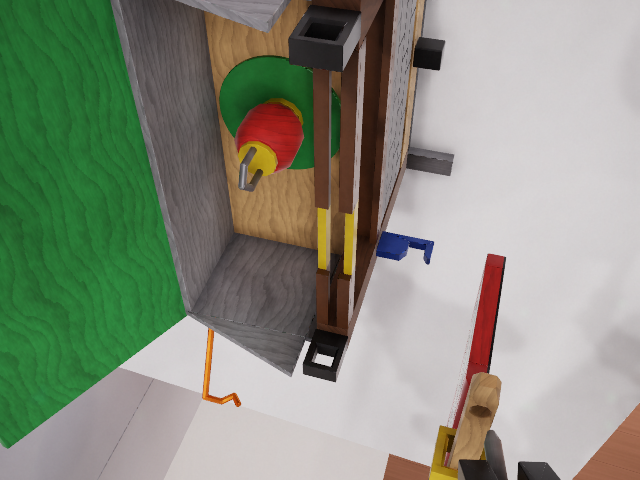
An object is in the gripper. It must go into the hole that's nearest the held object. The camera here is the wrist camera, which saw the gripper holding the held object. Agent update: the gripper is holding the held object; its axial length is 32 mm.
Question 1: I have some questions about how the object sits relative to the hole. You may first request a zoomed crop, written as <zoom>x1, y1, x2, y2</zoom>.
<zoom>420, 350, 550, 480</zoom>
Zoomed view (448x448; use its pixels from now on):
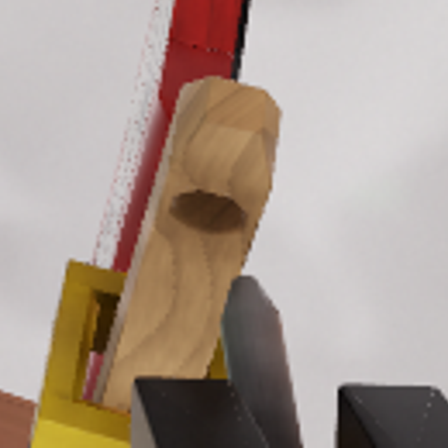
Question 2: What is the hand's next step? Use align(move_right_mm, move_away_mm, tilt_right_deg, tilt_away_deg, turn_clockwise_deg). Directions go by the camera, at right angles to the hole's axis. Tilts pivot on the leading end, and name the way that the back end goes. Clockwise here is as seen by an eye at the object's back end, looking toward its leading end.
align(-3.7, -4.2, -15, 0, 0)
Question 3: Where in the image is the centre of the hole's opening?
(208, 213)
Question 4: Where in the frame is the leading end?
(243, 278)
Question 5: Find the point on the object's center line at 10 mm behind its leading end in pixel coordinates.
(260, 383)
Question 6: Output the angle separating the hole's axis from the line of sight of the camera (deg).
58
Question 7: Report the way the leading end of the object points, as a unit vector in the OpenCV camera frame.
[0.04, -0.70, 0.71]
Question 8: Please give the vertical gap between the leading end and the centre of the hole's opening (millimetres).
3.3
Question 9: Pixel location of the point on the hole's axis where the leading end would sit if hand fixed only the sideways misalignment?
(204, 245)
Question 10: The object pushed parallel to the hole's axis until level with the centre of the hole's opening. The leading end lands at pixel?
(247, 246)
